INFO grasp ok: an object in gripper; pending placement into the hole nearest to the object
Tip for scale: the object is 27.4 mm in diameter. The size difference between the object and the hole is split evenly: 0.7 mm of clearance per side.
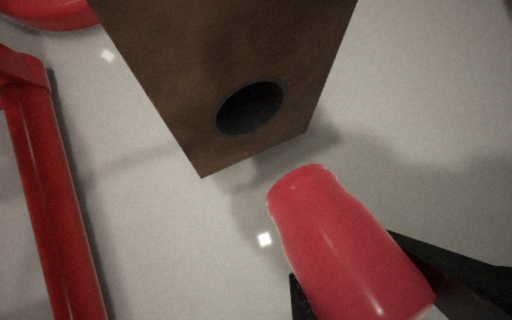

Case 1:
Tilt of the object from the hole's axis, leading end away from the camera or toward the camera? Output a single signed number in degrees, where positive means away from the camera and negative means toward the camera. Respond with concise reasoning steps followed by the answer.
If it were straight, the object would be seen about 79° from end-on
It's seen about 65° from end-on
Its rear end leans 79 - 65 = 14° toward the camera, so its leading end points away from the camera
Answer: 14

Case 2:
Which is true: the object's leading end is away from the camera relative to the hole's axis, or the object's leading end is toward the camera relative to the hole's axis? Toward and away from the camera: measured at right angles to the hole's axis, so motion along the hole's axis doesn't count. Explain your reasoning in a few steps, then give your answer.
Leading end at (296,187), hole at (250,111)
Gap along the axis ≈ 34.2 mm
Pushed straight in, it lands at (252,113)
Its miss has a component of 2.6 px away from the camera
Scale that way ≈ 1.39 px/mm
Offset = 2.6 / 1.39 = 1.9 mm
Answer: Away

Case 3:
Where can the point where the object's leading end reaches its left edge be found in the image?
(267,205)

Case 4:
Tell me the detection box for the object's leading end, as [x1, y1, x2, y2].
[265, 163, 326, 208]

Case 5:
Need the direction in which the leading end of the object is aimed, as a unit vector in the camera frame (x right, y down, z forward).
[-0.40, -0.70, 0.59]

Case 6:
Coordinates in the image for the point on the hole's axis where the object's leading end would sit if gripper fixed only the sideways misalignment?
(295,187)

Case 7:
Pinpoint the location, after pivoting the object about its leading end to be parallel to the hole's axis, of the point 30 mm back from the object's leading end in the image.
(349,276)
